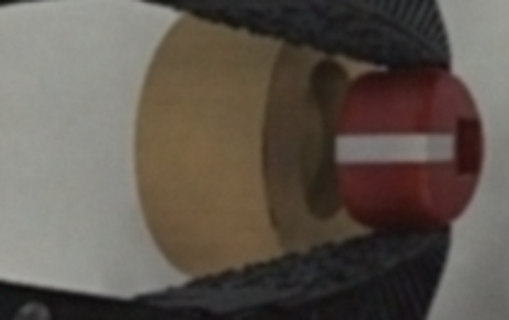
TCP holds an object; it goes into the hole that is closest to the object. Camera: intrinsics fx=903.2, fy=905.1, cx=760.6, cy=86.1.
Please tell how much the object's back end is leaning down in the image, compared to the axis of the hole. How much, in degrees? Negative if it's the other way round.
-1

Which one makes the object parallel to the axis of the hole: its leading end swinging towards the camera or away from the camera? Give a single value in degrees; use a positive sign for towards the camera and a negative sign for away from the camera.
6

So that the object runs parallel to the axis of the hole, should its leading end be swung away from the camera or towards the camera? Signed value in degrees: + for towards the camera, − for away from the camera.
6

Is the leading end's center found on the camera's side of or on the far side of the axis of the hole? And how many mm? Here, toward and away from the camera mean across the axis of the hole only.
Camera's side, 24.9 mm

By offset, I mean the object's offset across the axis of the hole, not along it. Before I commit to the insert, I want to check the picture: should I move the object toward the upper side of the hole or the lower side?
Move it toward the upper side in the picture.

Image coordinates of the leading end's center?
(371, 148)

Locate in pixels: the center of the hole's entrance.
(333, 139)

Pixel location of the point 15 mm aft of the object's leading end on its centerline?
(441, 147)

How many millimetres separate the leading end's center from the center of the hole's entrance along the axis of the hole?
18.2 mm

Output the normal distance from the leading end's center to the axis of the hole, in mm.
25.0 mm
